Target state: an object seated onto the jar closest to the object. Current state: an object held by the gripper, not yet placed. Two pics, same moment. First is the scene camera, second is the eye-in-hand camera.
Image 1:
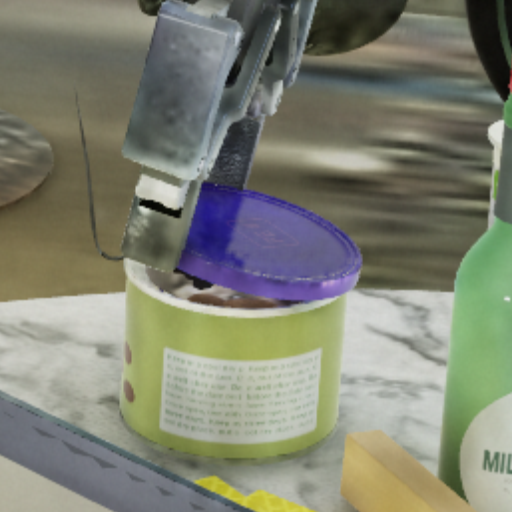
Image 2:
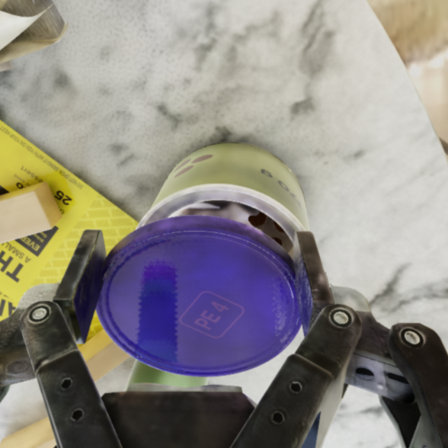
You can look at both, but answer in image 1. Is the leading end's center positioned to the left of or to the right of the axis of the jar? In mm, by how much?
right, 2.0 mm
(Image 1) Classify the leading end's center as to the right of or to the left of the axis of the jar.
right
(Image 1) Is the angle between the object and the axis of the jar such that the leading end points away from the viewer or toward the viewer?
toward
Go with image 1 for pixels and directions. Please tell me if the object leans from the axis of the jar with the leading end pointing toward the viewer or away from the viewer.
toward
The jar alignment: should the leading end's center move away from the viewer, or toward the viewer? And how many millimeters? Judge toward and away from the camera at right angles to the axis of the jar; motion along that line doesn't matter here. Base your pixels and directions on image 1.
away, 8.5 mm
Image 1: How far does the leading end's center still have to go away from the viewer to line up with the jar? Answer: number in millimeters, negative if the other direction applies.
8.5
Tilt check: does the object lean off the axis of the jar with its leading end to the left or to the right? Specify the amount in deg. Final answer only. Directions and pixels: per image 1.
left, 12°
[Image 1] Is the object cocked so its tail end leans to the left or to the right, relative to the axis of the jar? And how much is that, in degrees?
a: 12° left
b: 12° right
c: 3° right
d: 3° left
b
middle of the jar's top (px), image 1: (238, 261)
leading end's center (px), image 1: (244, 248)
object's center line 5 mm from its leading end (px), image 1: (248, 236)
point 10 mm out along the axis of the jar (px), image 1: (240, 237)
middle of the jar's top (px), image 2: (220, 276)
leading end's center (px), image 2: (199, 296)
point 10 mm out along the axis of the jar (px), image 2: (217, 290)
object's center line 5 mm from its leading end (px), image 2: (199, 306)
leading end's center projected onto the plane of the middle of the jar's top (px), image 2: (203, 283)
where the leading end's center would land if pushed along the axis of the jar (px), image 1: (243, 271)
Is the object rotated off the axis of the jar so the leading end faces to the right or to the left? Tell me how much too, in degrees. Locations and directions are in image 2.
left, 7°
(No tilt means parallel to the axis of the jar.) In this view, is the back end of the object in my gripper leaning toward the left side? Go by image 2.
No
